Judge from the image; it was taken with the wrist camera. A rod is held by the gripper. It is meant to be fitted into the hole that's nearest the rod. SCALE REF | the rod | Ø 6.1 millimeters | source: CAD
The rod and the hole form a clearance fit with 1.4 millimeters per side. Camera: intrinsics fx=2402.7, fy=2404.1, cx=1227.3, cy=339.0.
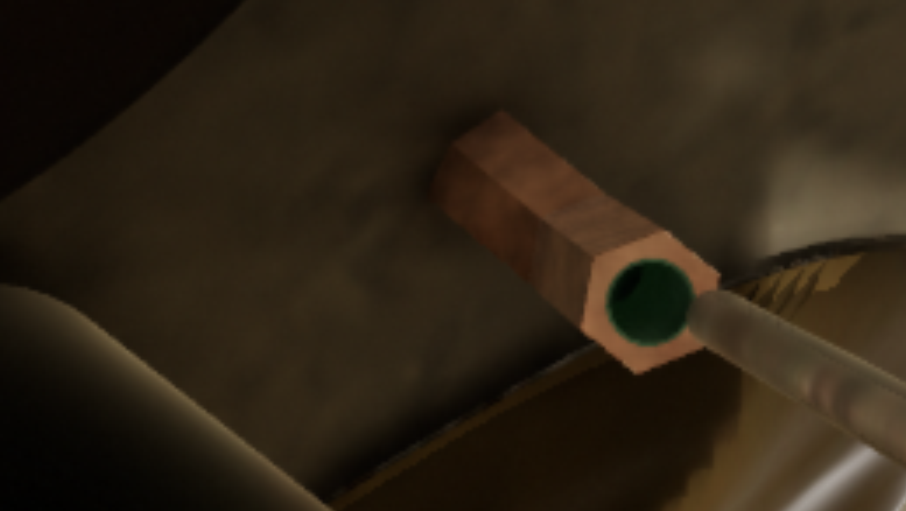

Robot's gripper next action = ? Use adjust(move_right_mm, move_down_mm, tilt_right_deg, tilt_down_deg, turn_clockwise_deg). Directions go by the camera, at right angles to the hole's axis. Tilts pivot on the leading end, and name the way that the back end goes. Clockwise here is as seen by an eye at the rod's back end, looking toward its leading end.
adjust(-3.7, 0.3, -1, 1, 0)
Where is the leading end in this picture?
(713, 316)
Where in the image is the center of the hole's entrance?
(650, 302)
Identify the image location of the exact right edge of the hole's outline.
(691, 299)
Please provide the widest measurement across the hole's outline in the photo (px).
83 px
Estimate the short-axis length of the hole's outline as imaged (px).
79 px
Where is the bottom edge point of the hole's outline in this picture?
(652, 342)
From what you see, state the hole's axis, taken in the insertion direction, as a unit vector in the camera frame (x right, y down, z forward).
[-0.43, -0.17, 0.89]
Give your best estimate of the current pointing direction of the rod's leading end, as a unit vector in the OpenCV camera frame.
[-0.44, -0.15, 0.89]
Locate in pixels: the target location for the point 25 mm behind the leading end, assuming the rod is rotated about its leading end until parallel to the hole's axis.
(775, 359)
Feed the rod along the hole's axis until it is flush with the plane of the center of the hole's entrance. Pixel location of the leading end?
(684, 296)
